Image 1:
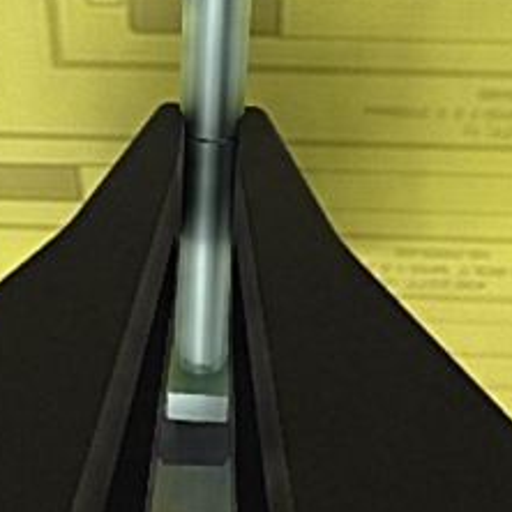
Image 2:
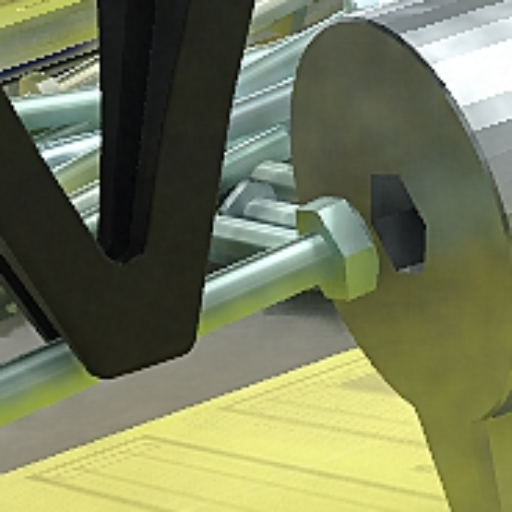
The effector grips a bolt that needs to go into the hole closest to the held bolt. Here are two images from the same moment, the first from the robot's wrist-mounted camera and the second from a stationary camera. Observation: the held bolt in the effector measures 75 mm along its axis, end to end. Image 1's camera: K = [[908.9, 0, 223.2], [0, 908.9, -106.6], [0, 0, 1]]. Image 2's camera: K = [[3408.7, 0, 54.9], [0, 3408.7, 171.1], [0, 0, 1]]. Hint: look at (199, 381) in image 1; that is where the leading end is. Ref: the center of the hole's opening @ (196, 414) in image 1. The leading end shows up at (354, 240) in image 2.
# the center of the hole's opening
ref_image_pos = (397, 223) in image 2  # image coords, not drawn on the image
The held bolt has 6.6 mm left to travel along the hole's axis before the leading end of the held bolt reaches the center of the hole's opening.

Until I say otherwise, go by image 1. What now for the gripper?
Swing the bolt's back end 3 degrees left and 5 degrees toward the camera, pivoting on its leading end. Shift the bolt 1 mm left. Then push it straight in.
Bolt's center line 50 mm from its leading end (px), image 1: (214, 62)
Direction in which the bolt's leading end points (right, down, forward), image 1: [-0.04, 0.93, 0.37]
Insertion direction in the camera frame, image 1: [0.01, 0.90, 0.44]
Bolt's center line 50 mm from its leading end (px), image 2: (31, 381)
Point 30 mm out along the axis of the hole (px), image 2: (206, 289)
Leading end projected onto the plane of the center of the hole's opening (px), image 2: (396, 225)
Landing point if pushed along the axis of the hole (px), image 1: (201, 412)
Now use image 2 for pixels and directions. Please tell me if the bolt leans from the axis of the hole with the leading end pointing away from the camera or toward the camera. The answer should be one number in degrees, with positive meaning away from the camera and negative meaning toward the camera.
-4
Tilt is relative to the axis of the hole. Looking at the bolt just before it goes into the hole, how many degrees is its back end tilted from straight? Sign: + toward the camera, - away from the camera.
-4°
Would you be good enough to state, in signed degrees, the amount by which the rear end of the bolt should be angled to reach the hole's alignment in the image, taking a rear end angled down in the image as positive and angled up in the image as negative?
-4°
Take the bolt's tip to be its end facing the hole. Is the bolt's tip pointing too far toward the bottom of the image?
No
